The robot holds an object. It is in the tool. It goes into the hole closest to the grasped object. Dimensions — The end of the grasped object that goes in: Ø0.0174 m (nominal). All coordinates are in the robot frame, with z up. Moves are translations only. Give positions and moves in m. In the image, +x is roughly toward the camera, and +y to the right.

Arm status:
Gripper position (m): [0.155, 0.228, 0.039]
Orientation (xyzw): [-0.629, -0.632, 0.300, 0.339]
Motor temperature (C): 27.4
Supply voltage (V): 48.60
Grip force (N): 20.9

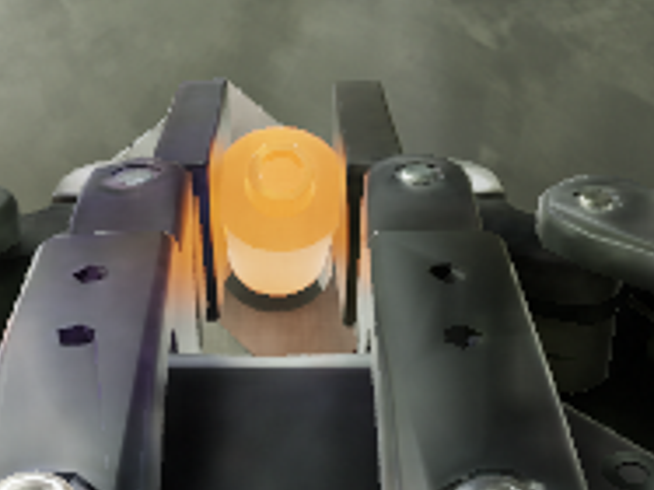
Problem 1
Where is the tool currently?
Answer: [0.155, 0.228, 0.039]
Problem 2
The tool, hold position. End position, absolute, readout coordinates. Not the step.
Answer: [0.155, 0.228, 0.039]
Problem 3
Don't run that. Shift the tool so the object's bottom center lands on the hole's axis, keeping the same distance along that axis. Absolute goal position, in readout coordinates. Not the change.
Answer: [0.155, 0.228, 0.039]
